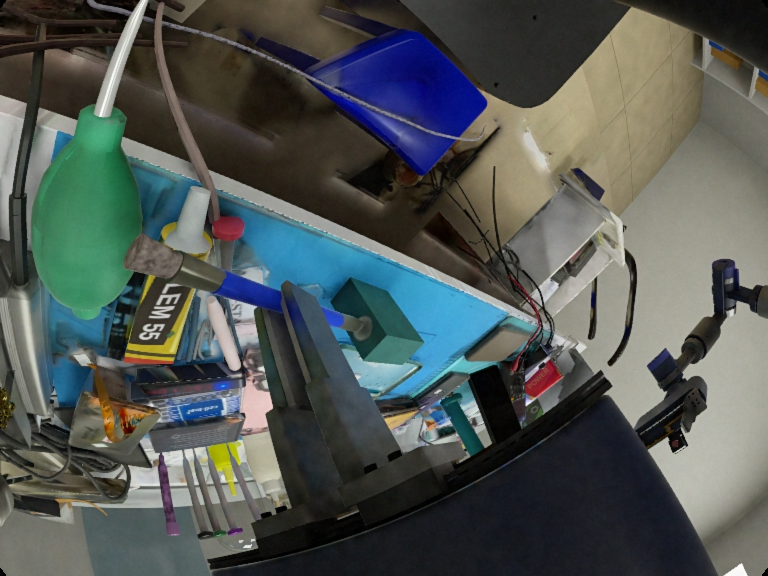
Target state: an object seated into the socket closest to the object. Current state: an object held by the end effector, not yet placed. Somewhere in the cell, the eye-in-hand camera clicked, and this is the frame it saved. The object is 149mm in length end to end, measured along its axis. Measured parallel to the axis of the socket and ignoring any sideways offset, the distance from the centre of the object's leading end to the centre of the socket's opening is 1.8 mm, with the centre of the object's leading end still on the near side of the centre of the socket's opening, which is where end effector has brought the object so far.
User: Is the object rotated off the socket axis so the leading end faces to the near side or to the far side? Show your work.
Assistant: If it were straight, the object would be seen about 44° from end-on
It's seen about 27° from end-on
Its tail end leans 44 - 27 = 17° to the near side, so its leading end points to the far side
=> Far side
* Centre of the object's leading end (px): (358, 326)
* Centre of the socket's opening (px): (362, 328)
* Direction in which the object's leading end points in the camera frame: [0.36, 0.23, 0.90]
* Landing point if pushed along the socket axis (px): (360, 326)
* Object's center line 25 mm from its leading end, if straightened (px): (329, 319)
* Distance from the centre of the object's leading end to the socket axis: 2.2 mm
